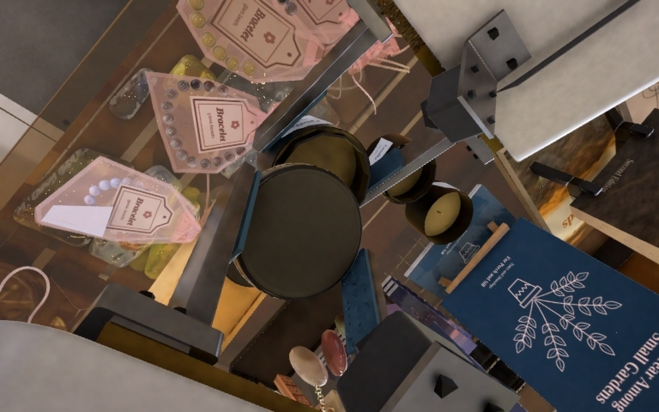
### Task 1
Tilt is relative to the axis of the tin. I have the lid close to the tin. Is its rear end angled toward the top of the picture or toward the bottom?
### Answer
Top
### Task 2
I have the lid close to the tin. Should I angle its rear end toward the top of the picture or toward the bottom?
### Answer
Bottom
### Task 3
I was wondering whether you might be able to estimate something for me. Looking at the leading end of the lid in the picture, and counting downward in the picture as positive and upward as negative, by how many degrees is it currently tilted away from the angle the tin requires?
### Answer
+16°
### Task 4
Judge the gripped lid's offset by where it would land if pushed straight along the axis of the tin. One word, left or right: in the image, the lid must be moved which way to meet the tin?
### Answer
right
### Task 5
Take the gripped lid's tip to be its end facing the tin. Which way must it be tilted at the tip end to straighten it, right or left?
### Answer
right
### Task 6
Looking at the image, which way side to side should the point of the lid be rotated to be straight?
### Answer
Right
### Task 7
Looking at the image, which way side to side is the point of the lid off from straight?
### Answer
Left
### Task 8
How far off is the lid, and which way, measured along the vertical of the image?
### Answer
12 mm toward the bottom
